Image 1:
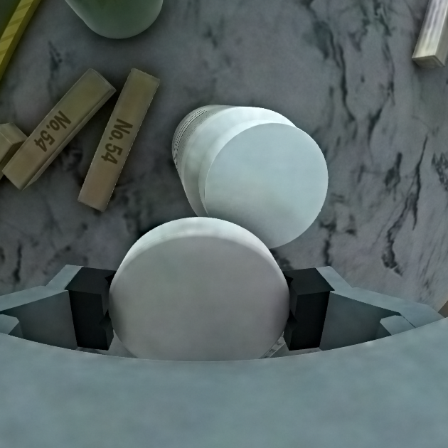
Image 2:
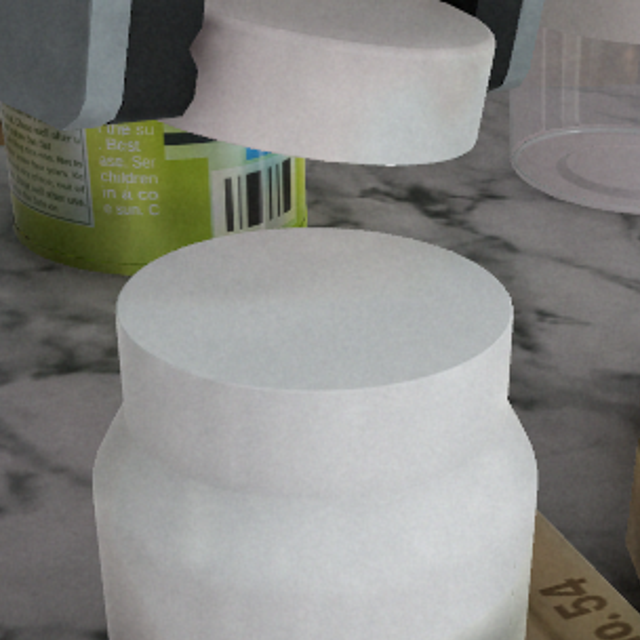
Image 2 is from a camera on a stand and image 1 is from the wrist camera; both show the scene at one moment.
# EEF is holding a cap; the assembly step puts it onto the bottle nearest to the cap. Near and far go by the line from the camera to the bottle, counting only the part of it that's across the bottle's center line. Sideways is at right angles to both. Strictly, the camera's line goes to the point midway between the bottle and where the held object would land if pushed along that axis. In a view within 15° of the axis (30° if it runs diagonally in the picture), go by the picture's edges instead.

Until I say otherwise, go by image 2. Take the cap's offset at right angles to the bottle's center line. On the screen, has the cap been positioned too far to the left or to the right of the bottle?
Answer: It has been positioned too far to the left.

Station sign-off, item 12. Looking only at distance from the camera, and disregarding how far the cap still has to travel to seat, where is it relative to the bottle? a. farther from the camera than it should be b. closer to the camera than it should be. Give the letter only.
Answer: a

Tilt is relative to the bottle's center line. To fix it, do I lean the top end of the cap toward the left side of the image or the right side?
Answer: Left side

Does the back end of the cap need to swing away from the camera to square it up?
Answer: No

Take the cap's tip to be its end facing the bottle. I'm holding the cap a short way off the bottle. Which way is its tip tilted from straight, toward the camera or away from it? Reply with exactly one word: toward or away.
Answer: toward

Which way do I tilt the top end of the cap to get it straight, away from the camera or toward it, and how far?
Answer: Toward the camera, 2 degrees
